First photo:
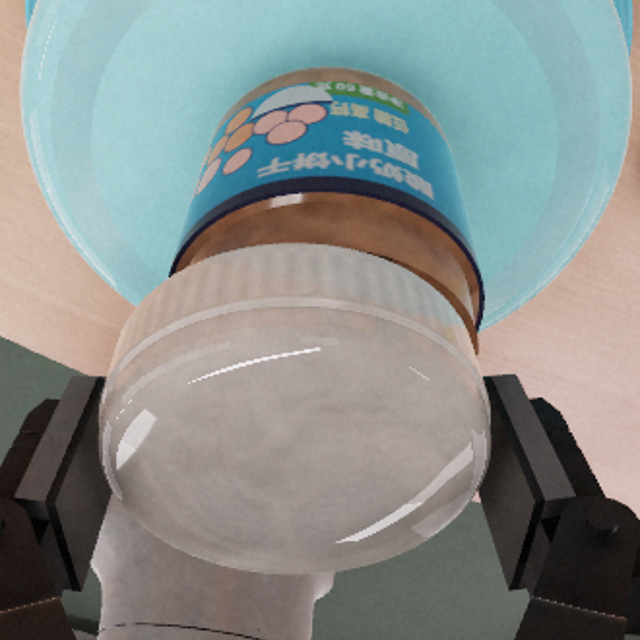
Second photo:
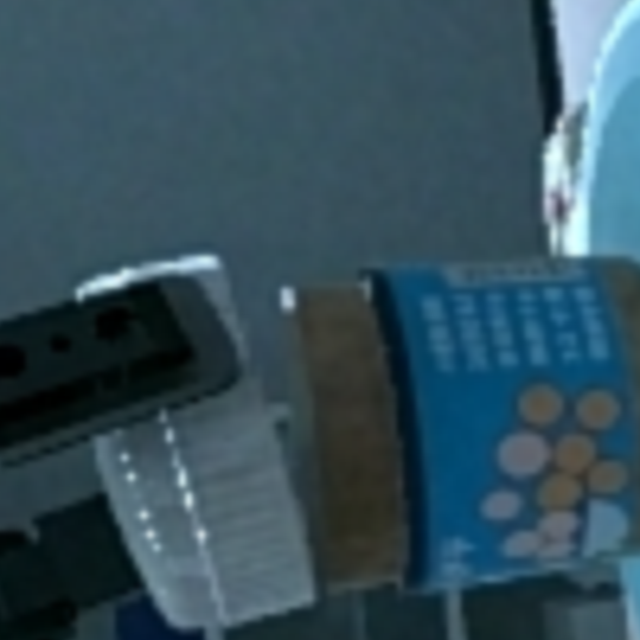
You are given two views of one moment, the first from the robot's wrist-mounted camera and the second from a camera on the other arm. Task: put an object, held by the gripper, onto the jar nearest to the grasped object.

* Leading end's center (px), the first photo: (294, 390)
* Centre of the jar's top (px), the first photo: (323, 364)
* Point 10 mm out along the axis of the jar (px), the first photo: (321, 403)
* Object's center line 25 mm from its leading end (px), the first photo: (294, 493)
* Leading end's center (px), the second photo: (266, 430)
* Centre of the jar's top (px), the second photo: (304, 440)
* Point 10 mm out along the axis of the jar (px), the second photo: (246, 446)
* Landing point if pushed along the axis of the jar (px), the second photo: (304, 426)
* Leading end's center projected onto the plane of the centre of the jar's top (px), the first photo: (296, 365)
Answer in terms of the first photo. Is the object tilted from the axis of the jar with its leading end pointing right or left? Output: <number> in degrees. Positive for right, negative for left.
-3
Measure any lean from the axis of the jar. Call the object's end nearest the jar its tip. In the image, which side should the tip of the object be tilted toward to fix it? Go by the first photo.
Right
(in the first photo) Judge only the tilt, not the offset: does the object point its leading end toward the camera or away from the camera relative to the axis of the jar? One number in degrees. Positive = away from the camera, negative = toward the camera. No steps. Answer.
7
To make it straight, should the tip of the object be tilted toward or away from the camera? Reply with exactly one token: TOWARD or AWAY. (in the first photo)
TOWARD
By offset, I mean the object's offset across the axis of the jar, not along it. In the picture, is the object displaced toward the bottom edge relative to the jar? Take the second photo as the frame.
No
